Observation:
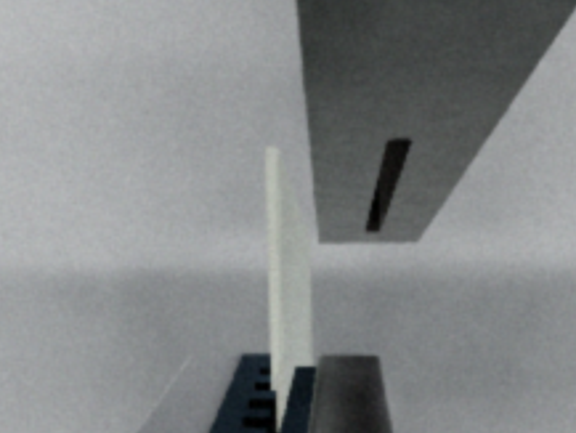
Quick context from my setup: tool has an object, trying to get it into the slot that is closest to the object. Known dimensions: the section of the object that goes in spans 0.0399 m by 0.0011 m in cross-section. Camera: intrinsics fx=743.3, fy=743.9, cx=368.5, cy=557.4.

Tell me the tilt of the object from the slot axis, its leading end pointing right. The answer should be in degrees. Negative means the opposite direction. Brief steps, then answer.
Leading end at (293, 200)
10 mm back along its center line: (295, 303)
If it were straight, that would be at (296, 303)
The difference has a component of 1.8 px left
At about 9.55 px/mm, that's 1.8 / 9.55 = 0.2 mm
Its tail end leans asin(0.2 / 10) = 1° that way, so its leading end points right
Answer: 1
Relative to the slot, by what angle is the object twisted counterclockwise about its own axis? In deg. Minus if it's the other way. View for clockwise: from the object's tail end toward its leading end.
2
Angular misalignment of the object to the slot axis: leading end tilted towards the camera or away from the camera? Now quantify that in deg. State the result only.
1° towards
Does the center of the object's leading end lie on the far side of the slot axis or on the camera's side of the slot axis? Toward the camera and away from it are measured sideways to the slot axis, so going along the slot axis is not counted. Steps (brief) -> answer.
Leading end at (293, 200), slot at (382, 197)
Gap along the axis ≈ 0.9 mm
Pushed straight in, it lands at (293, 190)
Its miss has a component of 7.6 px towards the camera
Scale that way ≈ 2.23 px/mm
Offset = 7.6 / 2.23 = 3.4 mm
Answer: camera's side
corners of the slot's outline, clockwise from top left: (387, 139), (412, 139), (379, 232), (364, 232)
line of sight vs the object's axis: 80°
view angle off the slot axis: 78°
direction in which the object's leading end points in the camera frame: [0.01, -0.96, -0.26]
